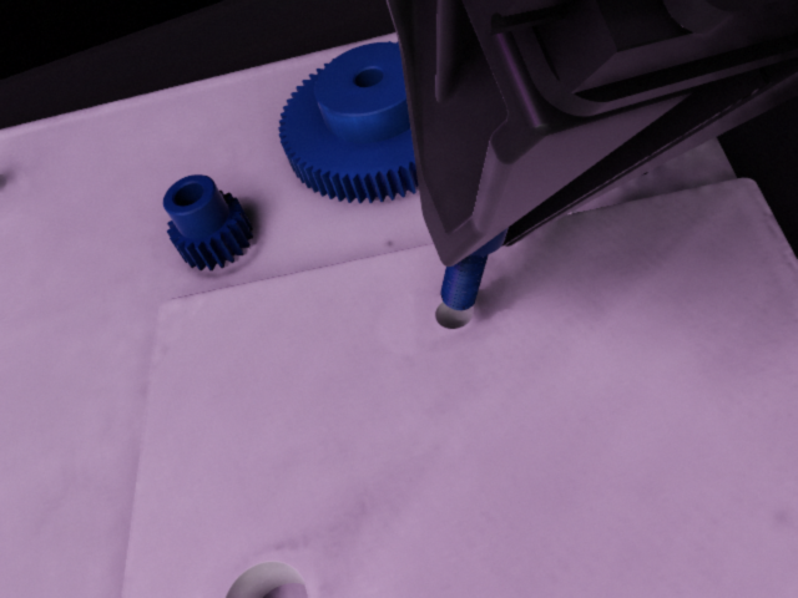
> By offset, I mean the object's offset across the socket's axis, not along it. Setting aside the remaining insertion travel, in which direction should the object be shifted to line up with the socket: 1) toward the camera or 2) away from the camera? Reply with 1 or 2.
2
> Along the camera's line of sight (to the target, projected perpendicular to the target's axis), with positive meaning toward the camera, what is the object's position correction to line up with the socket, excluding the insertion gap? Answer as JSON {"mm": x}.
{"mm": -2.5}
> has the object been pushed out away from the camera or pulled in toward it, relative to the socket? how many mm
pulled in toward the camera, 2.5 mm
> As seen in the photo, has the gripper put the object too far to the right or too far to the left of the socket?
It has put it too far to the right.
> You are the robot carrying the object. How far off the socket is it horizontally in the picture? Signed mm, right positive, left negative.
+1.7 mm
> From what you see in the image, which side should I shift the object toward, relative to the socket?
The left
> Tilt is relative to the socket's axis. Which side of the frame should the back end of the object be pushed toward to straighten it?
Left
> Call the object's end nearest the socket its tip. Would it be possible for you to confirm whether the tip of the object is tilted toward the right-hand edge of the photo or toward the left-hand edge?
It is tilted toward the left-hand edge.
